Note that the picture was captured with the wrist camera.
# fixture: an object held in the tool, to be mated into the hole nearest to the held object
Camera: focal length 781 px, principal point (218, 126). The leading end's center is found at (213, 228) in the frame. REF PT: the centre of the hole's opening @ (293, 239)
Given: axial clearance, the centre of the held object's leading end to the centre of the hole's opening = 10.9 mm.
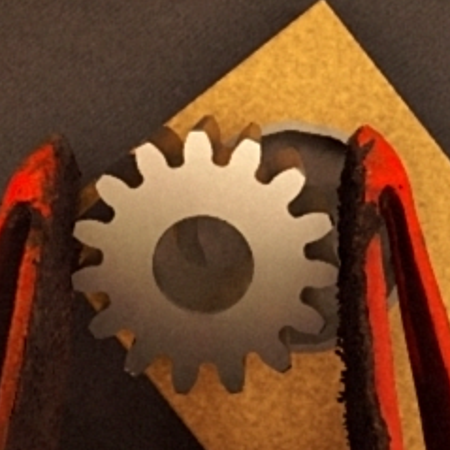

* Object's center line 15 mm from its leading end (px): (207, 248)
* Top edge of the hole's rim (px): (294, 129)
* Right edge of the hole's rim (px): (405, 242)
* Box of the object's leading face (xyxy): [101, 115, 326, 337]
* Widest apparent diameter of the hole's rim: 220 px
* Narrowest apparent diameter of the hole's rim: 212 px
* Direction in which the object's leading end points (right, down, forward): [0.06, -0.09, 0.99]
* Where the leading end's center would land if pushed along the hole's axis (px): (220, 216)

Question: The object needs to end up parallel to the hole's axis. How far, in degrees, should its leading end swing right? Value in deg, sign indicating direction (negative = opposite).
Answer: 4

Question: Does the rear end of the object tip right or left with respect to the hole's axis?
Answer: Right

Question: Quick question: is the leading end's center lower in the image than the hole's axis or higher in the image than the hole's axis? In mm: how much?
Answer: 4.2 mm higher

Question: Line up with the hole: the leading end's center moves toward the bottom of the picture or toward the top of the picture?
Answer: Down

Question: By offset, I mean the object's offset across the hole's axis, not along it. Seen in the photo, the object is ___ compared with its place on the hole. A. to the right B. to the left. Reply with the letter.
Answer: B

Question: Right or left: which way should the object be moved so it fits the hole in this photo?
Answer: right
